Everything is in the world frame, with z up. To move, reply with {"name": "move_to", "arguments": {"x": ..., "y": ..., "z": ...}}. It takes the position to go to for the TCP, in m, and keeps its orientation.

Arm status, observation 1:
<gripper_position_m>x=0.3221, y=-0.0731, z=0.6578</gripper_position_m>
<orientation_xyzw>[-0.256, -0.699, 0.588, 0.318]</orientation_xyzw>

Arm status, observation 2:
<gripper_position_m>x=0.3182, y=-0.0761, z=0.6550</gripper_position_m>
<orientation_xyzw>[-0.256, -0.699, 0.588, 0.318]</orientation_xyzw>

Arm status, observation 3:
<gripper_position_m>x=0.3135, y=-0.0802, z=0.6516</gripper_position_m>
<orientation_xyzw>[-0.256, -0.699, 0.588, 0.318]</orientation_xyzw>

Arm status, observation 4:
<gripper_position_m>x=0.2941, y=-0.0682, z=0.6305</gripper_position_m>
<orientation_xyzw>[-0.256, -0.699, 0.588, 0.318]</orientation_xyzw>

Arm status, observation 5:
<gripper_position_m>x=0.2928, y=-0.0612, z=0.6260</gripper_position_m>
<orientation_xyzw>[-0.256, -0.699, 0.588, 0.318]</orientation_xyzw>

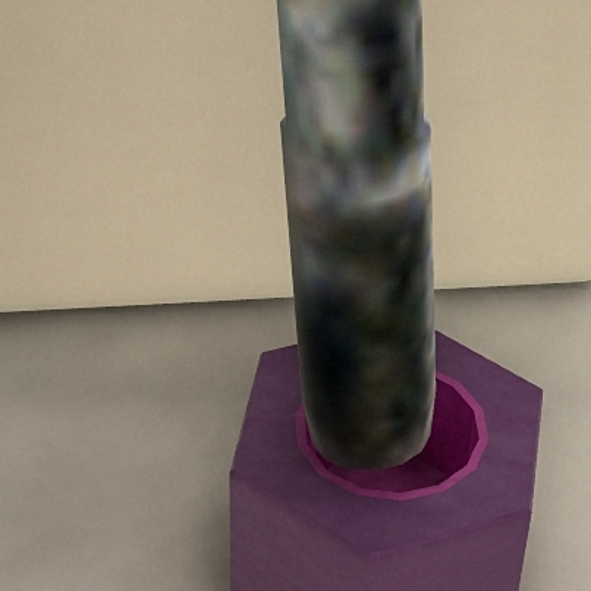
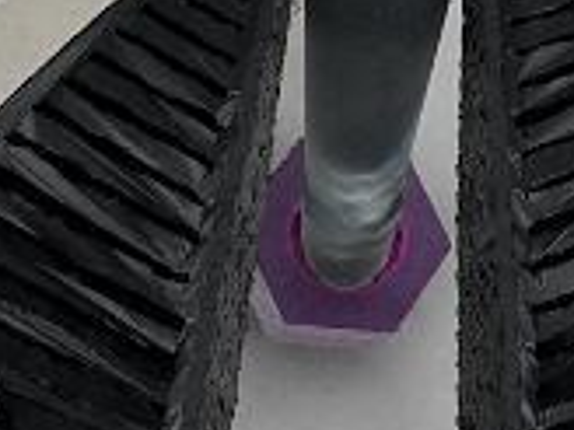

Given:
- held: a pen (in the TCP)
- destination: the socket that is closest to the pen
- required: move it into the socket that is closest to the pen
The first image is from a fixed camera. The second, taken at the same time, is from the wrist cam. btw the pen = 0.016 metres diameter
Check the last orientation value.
[-0.256, -0.699, 0.588, 0.318]

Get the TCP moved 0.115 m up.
{"name": "move_to", "arguments": {"x": 0.2928, "y": -0.0612, "z": 0.7410}}

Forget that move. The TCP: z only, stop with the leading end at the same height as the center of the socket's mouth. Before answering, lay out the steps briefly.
Now at x=0.2928, y=-0.0612, z=0.6260
Move by x=0.0000, y=0.0000, z=-0.0012
x: 0.2928 + 0.0000 = 0.2928
y: -0.0612 + 0.0000 = -0.0612
z: 0.6260 - 0.0012 = 0.6248
Answer: {"name": "move_to", "arguments": {"x": 0.2928, "y": -0.0612, "z": 0.6248}}

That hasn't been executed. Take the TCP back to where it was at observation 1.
{"name": "move_to", "arguments": {"x": 0.3221, "y": -0.0731, "z": 0.6578}}
